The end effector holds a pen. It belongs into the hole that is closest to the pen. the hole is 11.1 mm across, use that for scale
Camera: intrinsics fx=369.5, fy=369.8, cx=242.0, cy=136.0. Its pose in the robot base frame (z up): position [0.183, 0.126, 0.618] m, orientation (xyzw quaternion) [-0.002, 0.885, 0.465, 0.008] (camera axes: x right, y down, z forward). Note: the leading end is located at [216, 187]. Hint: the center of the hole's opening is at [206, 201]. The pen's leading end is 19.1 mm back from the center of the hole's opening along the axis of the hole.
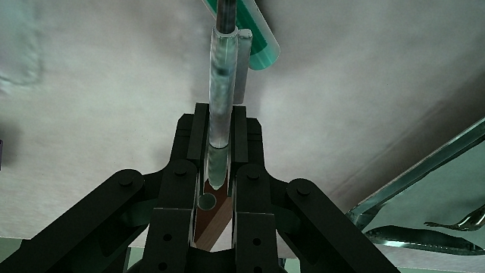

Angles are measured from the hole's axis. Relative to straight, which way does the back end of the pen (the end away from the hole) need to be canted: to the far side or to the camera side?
Far side
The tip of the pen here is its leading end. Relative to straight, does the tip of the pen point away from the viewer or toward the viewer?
away
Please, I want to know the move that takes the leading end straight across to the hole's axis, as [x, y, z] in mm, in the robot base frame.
[7.3, 0.0, 0.4]
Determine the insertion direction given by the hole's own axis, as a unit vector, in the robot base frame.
[0.00, 1.00, 0.00]
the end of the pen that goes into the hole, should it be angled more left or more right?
right
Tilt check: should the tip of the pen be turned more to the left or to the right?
right
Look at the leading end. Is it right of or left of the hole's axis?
Right
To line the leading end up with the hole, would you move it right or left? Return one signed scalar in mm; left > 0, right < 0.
7
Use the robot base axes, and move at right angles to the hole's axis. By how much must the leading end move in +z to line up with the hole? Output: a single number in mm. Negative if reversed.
0
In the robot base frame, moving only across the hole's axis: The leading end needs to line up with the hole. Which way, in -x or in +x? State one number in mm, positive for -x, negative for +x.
-7
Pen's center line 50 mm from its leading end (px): [218, 143]
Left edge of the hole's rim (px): [198, 203]
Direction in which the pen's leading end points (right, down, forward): [-0.08, 0.56, 0.83]
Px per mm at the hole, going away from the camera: 1.4
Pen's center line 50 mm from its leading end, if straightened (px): [209, 142]
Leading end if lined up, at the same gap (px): [204, 188]
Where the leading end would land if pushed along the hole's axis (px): [217, 201]
